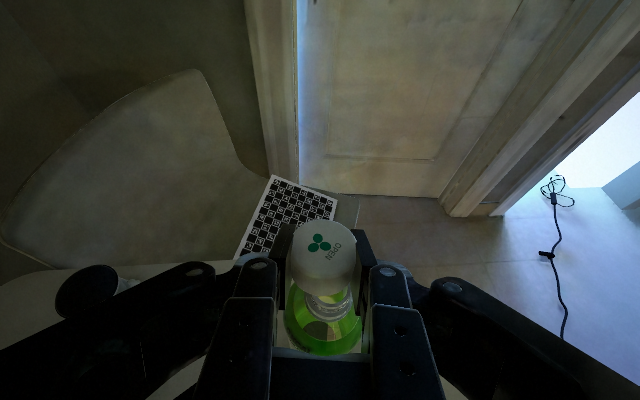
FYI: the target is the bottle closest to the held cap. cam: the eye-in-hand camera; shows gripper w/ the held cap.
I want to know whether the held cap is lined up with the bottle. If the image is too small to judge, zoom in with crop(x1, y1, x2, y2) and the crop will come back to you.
crop(230, 200, 380, 350)
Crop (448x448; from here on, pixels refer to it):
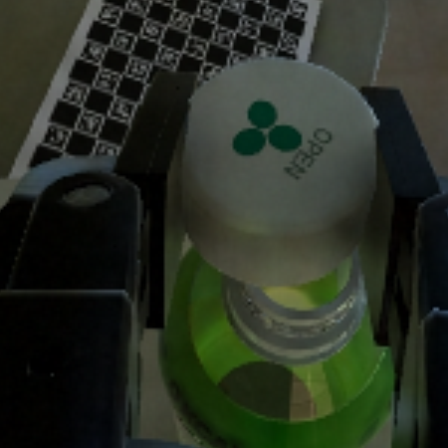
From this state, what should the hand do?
Swing the held cap's top 6° toward the camera, pivoting on its leading end. Shift the held cap 6.7 mm right and 6.0 mm away from the camera. Then slide it straight on.
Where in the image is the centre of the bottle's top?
(301, 256)
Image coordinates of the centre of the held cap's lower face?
(273, 196)
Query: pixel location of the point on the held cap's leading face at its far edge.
(290, 119)
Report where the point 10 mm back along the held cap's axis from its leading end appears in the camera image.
(277, 163)
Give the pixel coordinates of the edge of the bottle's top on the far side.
(311, 199)
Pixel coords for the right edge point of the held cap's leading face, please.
(368, 215)
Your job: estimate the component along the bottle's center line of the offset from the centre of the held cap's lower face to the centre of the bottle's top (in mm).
41.2 mm
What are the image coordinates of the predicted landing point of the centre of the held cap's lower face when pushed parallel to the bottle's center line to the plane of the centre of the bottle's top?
(263, 278)
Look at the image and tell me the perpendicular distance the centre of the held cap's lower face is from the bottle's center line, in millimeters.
9.0 mm
